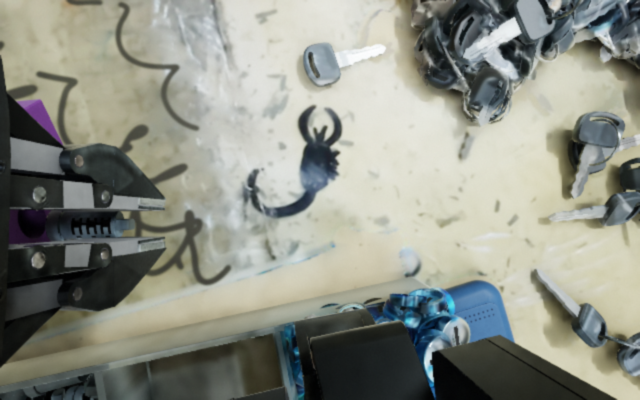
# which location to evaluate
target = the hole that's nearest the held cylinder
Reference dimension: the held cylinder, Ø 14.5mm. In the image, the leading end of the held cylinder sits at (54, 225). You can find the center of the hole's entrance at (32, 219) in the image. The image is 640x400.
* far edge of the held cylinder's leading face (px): (63, 223)
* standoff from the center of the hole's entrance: 11.3 mm
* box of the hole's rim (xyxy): [17, 199, 46, 238]
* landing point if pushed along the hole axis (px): (27, 228)
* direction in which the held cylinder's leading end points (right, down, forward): [-0.99, 0.00, -0.17]
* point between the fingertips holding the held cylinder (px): (131, 224)

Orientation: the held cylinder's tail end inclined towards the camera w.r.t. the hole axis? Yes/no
no

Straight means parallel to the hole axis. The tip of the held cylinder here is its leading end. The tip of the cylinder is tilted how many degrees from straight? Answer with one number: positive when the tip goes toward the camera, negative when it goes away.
+5.1°

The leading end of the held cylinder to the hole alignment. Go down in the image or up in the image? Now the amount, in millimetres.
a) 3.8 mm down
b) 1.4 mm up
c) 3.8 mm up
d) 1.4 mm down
c

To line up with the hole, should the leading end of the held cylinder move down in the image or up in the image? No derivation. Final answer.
up

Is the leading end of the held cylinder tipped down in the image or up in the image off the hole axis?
up

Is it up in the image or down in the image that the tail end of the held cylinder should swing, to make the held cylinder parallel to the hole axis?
up

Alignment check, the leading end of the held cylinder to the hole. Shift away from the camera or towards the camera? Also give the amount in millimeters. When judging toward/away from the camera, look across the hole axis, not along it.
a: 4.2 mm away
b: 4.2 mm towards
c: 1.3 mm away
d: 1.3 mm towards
a

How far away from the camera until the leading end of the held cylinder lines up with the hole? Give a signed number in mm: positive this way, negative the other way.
4.2
